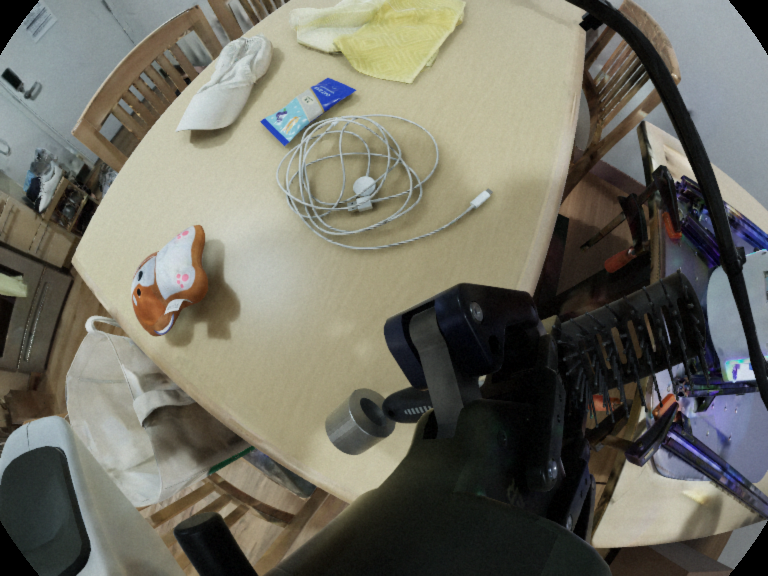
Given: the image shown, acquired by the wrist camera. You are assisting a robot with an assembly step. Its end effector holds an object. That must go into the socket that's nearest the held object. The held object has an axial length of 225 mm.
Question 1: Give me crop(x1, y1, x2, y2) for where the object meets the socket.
crop(350, 330, 460, 440)
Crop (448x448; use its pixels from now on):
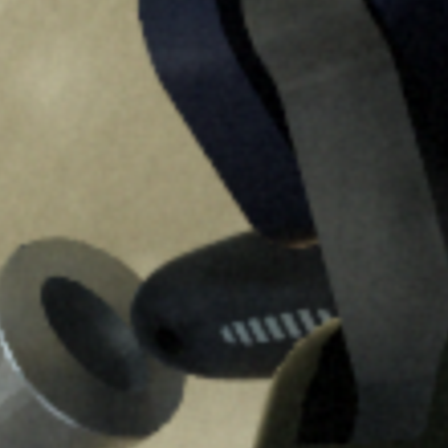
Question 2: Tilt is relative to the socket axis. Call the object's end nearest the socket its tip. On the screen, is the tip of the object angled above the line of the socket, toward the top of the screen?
Yes
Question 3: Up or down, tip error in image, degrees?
Up 19°
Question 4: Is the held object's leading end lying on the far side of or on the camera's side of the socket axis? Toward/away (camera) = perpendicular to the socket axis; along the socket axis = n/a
far side
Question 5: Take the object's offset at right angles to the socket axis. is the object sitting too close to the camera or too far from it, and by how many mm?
too far from the camera, 8.1 mm
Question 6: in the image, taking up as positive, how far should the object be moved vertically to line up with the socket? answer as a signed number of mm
+4.8 mm
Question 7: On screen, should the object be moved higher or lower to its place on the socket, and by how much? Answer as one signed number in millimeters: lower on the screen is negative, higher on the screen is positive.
+4.8 mm
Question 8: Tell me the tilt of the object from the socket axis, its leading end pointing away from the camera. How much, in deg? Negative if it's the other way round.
8
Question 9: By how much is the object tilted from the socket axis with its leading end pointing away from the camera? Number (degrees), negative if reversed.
8
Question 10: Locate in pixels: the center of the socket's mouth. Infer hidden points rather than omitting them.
(95, 334)
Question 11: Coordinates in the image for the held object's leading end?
(138, 330)
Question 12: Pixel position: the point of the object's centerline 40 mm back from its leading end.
(296, 299)
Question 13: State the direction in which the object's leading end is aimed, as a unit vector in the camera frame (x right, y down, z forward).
[-0.69, 0.39, 0.60]
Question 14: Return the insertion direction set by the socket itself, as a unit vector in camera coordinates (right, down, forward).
[-0.59, 0.69, 0.42]
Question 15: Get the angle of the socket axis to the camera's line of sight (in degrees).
48°
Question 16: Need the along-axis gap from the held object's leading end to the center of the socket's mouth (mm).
2.1 mm
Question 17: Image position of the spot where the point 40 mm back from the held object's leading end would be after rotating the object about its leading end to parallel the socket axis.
(271, 225)
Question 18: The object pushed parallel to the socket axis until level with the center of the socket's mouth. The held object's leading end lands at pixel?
(132, 335)
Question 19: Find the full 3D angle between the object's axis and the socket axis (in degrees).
21°
